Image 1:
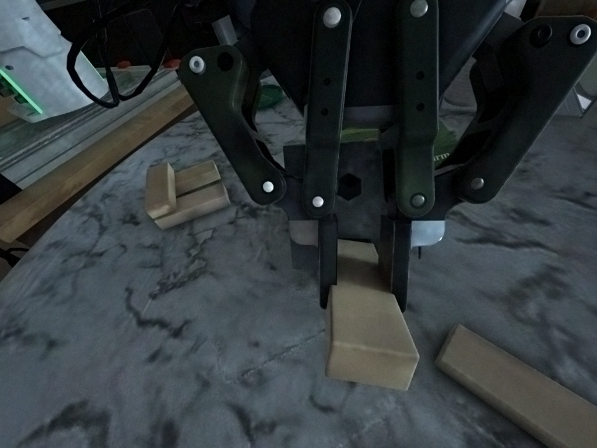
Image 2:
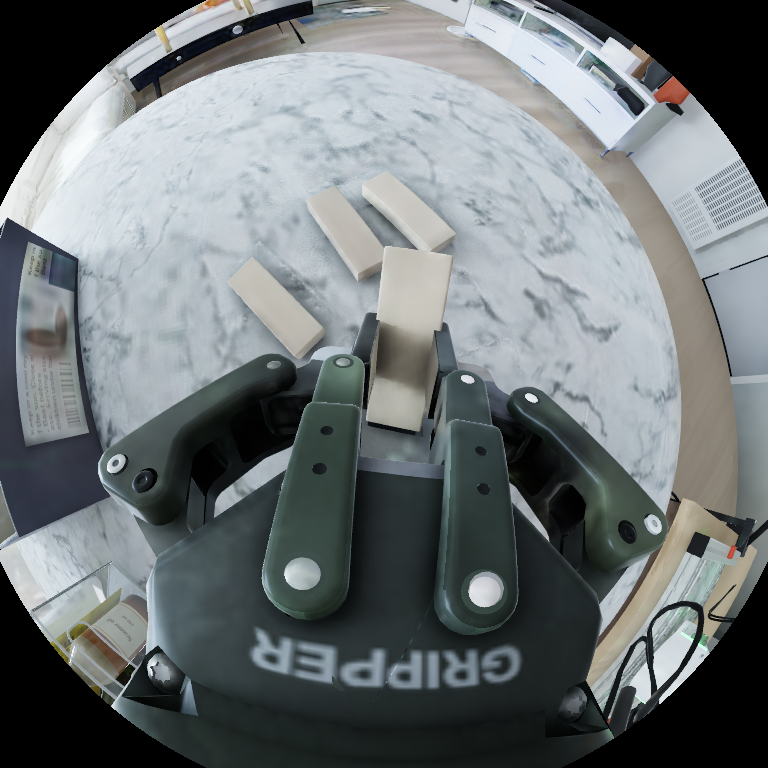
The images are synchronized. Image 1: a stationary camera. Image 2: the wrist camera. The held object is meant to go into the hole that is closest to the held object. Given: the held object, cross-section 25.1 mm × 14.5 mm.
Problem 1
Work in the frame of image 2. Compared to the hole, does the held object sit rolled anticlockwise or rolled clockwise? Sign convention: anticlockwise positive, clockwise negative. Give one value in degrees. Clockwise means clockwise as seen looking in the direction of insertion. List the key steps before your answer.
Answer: Across its leading end, its midline runs from [369, 413] to [421, 424]
Matched to the hole, that would run from [368, 415] to [421, 421]
So it's rolled about 9° clockwise
Final answer: -9
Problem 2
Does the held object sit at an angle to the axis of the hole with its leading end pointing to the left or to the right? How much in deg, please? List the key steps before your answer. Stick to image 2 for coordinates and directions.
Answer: Leading end at [395, 418]
50 mm back along its center line: [411, 313]
If it were straight, that would be at [425, 316]
The difference has a component of 14.2 px to the left
At about 2.53 px/mm, that's 14.2 / 2.53 = 5.6 mm
Its rear end leans asin(5.6 / 50) = 6° that way, so its leading end points to the right
Final answer: 6° right
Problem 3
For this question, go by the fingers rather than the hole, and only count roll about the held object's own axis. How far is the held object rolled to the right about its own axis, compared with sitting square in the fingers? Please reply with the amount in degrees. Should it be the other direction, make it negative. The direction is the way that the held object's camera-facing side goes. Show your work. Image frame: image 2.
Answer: Across its leading end, its midline runs from [369, 413] to [421, 424]
Square in the fingers, that would run from [368, 415] to [421, 421]
So it's rolled about 8° to the left
Final answer: -8
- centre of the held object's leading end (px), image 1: [349, 251]
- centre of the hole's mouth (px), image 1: [348, 250]
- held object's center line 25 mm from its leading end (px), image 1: [353, 274]
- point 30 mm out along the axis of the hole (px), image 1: [345, 277]
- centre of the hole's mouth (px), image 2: [395, 421]
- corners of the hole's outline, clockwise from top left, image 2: [370, 407], [421, 418], [423, 437], [367, 425]
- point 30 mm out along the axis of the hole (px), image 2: [412, 365]
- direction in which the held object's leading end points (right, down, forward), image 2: [-0.11, 0.88, 0.45]
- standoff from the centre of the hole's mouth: 1.7 mm
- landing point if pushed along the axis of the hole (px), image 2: [394, 421]
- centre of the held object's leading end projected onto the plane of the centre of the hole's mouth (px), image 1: [349, 250]
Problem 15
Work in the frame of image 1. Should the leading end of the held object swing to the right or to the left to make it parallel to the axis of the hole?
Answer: right
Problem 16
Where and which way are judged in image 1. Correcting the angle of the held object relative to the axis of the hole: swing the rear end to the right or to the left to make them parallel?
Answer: left
